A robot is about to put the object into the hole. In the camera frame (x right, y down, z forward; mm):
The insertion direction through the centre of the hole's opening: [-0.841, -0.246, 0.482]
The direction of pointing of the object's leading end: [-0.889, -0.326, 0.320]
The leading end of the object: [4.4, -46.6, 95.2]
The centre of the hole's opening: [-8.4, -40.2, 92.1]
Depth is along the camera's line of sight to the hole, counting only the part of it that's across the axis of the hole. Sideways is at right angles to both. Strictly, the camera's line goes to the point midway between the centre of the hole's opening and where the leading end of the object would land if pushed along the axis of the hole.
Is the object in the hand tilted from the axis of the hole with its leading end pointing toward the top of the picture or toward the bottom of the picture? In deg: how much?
up, 8°

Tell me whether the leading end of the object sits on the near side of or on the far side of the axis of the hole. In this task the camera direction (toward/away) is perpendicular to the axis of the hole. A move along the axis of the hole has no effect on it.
far side

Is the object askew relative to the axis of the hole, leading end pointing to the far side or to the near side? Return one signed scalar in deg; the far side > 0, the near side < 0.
-7

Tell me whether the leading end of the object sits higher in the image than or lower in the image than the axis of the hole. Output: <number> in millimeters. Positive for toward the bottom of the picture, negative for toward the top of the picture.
-4.8
